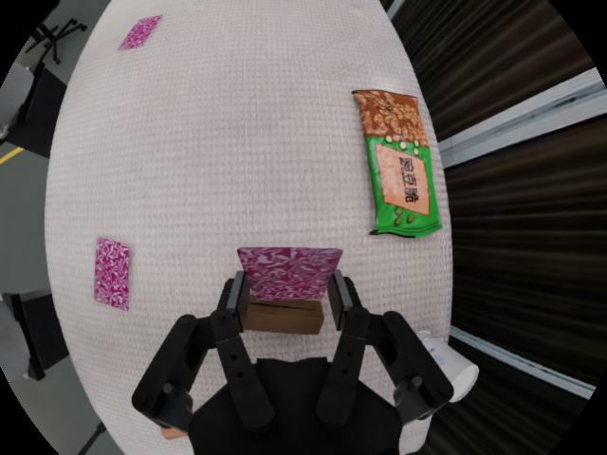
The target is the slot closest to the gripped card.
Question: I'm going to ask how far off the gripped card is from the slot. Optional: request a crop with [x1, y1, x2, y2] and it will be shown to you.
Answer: [200, 150, 370, 320]
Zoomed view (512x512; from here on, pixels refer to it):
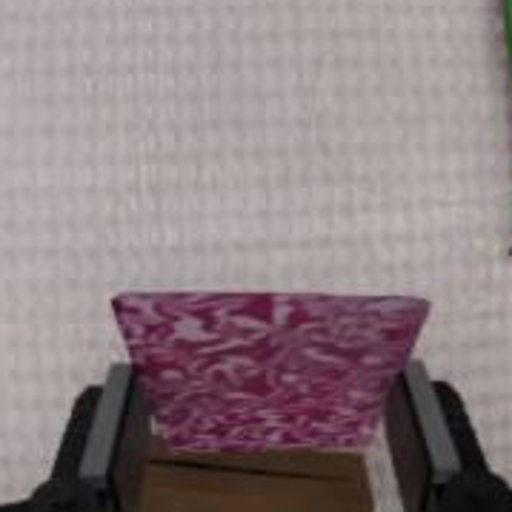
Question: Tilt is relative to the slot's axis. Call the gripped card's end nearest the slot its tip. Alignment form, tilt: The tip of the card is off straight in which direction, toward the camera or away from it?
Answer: The tip is off straight by 29° away from the camera.
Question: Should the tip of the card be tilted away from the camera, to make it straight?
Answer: No
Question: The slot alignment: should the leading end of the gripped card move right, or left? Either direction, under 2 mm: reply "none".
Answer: Left
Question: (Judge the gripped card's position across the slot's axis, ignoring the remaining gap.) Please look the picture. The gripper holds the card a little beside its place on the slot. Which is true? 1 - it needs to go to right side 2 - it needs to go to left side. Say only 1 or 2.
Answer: 2
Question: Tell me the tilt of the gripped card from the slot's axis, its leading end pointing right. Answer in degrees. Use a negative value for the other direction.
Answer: 5
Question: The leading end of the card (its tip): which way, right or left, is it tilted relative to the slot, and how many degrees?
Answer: Right, 5°
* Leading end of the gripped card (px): (268, 450)
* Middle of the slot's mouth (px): (233, 469)
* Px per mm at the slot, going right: 3.5
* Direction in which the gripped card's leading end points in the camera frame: [-0.06, 0.59, 0.81]
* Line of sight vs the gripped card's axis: 18°
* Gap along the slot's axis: 10.0 mm
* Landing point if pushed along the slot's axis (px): (263, 474)
